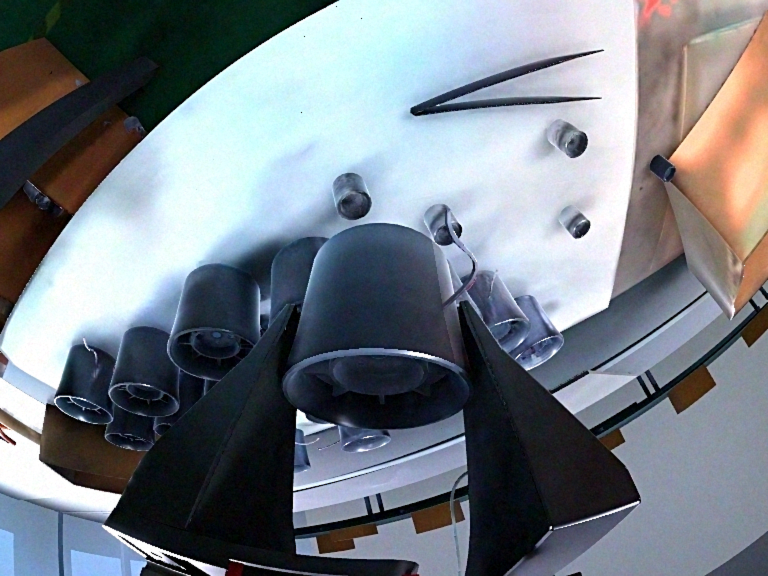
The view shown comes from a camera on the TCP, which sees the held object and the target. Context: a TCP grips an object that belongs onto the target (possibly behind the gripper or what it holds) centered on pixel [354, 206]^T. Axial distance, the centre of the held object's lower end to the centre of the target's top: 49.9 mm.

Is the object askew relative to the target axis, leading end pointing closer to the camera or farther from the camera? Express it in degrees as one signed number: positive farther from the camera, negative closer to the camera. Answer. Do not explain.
3
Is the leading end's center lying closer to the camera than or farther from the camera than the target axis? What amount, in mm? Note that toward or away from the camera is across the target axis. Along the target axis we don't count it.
0.6 mm farther
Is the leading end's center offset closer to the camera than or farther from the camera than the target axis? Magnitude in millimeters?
0.6 mm farther
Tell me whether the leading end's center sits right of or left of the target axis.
Right
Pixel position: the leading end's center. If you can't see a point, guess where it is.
(380, 277)
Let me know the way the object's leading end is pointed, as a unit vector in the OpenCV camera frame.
[0.01, -0.74, 0.67]
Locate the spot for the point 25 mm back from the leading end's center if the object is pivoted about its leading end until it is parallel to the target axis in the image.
(397, 329)
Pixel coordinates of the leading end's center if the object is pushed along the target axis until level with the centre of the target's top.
(358, 206)
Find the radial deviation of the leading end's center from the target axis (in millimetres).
1.9
